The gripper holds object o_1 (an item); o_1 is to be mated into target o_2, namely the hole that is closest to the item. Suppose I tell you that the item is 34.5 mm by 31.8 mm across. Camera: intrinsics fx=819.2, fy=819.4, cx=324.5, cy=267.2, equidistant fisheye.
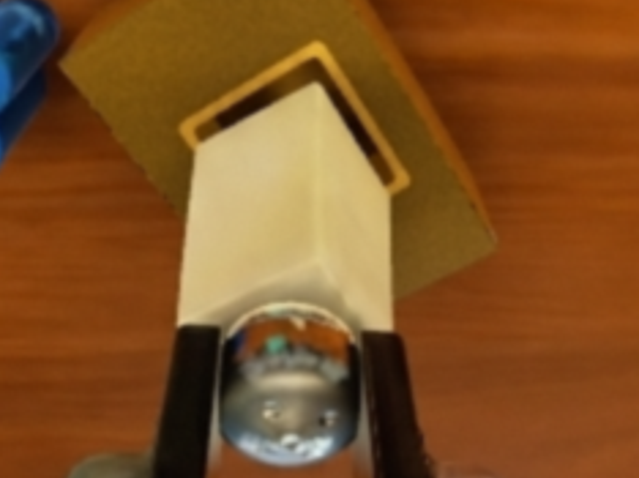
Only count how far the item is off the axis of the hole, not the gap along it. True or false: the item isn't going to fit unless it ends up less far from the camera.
True
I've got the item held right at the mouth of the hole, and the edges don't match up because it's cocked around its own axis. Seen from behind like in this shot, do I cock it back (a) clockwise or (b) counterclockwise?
b
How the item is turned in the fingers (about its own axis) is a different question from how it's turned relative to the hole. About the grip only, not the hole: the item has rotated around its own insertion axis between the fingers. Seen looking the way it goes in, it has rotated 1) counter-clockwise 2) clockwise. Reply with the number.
1
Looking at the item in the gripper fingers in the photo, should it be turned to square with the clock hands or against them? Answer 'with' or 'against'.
with
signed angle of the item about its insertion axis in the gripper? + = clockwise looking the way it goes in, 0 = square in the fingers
-34°
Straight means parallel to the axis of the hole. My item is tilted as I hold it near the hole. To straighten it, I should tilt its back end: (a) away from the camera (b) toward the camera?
b
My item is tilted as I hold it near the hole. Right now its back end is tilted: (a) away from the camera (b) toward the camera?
a
